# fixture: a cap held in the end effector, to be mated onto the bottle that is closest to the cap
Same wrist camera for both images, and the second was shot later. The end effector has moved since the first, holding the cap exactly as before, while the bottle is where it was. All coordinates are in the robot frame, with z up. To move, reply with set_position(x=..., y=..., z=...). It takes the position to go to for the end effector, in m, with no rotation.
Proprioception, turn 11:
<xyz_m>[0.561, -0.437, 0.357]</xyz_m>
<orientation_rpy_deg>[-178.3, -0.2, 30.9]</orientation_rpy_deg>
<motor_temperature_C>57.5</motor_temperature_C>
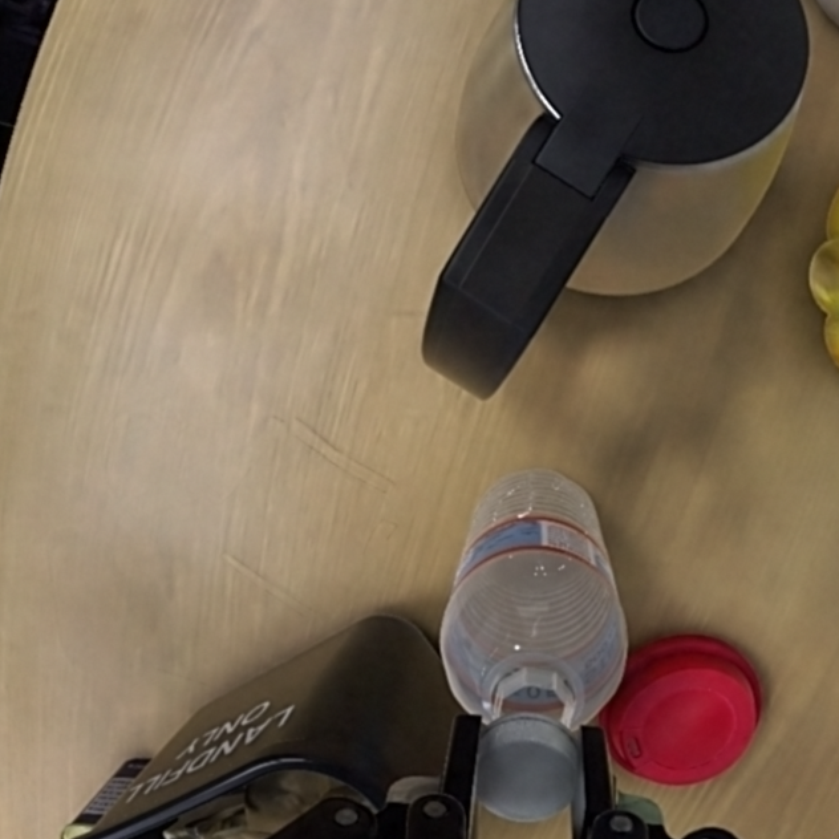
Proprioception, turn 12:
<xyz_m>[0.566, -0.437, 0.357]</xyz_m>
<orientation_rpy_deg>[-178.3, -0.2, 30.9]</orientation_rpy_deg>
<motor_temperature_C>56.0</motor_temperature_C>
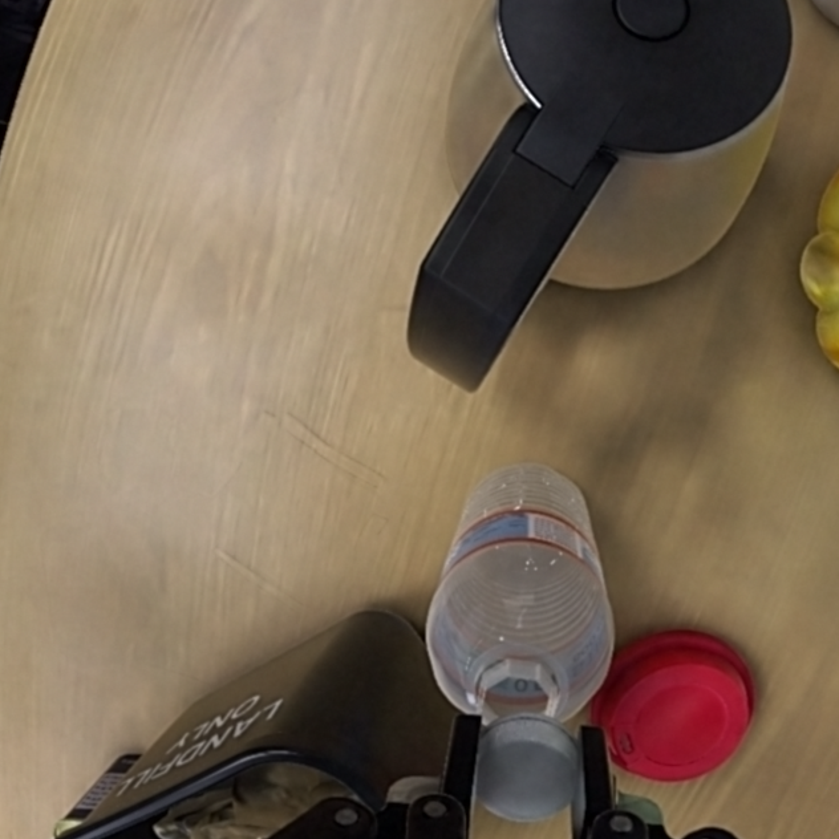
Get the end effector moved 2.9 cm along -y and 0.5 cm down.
set_position(x=0.566, y=-0.466, z=0.352)
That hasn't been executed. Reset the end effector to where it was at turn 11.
set_position(x=0.561, y=-0.437, z=0.357)
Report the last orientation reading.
[-178.3, -0.2, 30.9]
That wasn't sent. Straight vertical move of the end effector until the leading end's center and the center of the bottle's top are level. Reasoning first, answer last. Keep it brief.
Now at [0.566, -0.437, 0.357]
Move by [0.000, 0.000, -0.016]
x: 0.566 + 0.000 = 0.566
y: -0.437 + 0.000 = -0.437
z: 0.357 - 0.016 = 0.341
Answer: set_position(x=0.566, y=-0.437, z=0.341)
